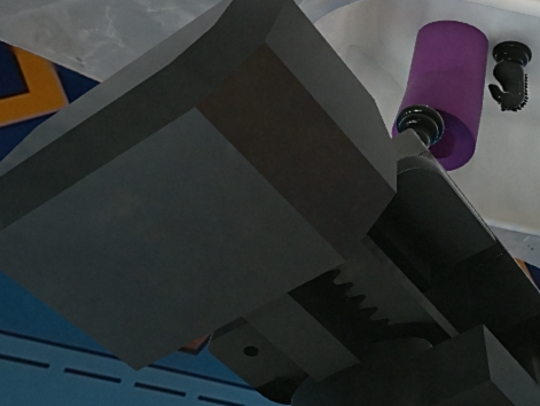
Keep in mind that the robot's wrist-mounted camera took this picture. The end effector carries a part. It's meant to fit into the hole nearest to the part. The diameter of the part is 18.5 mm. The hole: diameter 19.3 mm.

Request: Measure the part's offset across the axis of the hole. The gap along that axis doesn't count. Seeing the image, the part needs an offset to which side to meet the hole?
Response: The right
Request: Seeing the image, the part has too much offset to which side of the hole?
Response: The left
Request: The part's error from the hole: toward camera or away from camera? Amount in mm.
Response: Toward camera, 12.4 mm.
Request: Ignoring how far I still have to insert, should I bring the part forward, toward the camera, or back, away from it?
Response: I should bring it back.
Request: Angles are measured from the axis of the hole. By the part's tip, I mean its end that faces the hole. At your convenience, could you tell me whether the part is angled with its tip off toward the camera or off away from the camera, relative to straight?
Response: Away
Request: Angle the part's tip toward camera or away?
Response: toward
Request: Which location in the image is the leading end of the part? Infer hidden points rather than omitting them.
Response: (420, 122)
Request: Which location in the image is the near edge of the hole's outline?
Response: (437, 123)
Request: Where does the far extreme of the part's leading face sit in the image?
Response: (415, 140)
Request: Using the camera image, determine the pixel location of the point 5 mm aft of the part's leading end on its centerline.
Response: (418, 131)
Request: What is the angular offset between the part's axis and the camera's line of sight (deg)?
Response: 40 degrees
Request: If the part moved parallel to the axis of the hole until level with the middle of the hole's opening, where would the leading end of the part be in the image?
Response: (423, 113)
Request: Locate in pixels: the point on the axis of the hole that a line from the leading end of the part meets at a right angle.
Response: (430, 150)
